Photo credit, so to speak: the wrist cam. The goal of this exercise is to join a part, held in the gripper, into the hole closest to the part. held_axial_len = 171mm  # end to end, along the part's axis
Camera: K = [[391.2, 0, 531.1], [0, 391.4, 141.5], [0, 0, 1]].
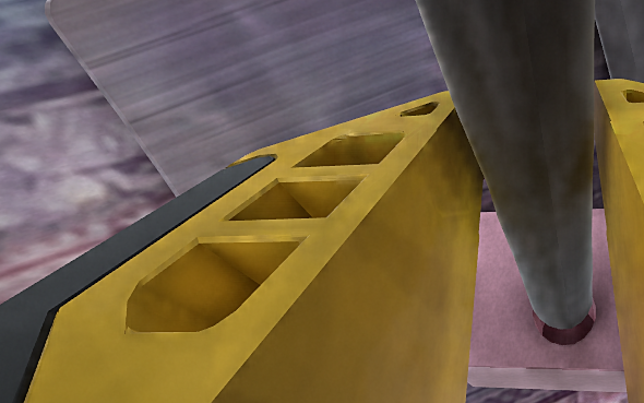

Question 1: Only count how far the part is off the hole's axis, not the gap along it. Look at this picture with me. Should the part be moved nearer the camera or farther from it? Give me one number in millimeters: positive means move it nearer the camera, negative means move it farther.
+1.7 mm

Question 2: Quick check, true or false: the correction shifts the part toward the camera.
True

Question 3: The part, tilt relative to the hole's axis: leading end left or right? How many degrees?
Left, 1°

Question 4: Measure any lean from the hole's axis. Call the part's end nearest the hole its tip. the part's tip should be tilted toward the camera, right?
yes

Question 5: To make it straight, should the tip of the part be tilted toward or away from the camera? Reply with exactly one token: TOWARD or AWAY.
TOWARD

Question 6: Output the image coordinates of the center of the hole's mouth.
(563, 310)

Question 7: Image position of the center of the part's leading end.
(561, 296)

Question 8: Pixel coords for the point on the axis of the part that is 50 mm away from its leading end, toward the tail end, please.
(550, 233)

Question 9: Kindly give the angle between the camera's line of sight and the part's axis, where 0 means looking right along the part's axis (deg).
18°

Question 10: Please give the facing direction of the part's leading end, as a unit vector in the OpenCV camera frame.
[0.12, 0.63, 0.77]

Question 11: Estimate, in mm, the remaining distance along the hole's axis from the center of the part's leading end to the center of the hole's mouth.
9.3 mm

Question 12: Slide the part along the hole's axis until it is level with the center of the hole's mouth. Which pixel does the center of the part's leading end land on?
(563, 305)
